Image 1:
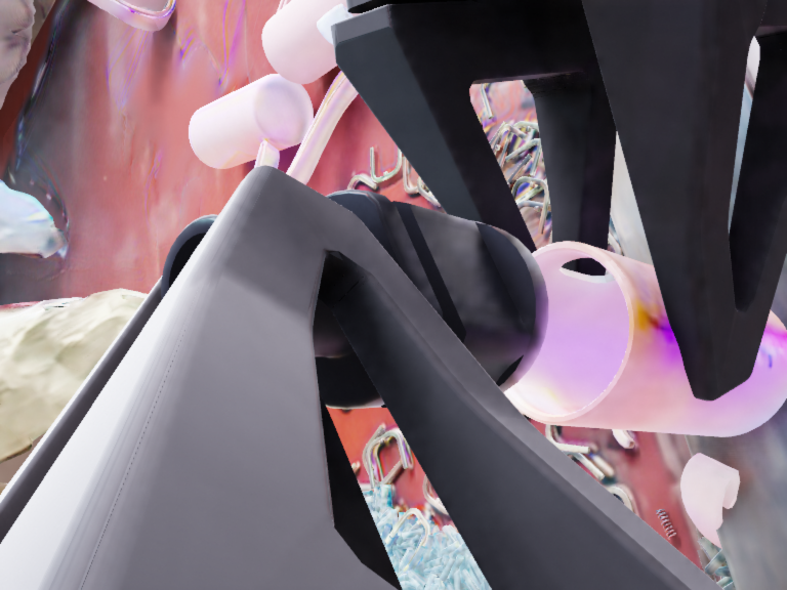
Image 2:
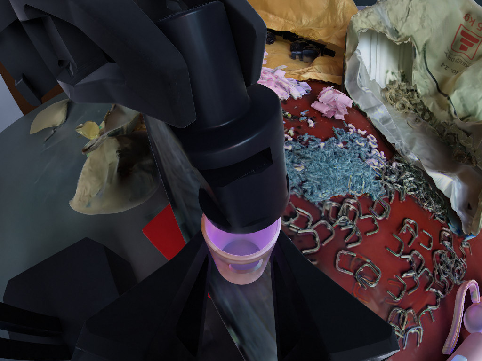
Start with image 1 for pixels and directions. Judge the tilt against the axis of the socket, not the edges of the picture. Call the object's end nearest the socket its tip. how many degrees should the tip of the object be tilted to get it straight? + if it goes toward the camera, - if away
+13°

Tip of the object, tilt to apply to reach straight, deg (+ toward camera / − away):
13°

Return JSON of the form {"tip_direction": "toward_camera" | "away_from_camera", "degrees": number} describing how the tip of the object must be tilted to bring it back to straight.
{"tip_direction": "toward_camera", "degrees": 13}

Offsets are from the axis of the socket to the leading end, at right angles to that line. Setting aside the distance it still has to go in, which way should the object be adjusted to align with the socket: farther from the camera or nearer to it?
Nearer

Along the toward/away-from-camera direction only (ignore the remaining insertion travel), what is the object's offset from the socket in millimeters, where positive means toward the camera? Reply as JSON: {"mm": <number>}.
{"mm": -1.6}

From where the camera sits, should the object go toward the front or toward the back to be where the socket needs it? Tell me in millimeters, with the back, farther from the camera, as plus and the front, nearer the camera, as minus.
-1.6 mm

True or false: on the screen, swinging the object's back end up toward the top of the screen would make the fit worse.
False
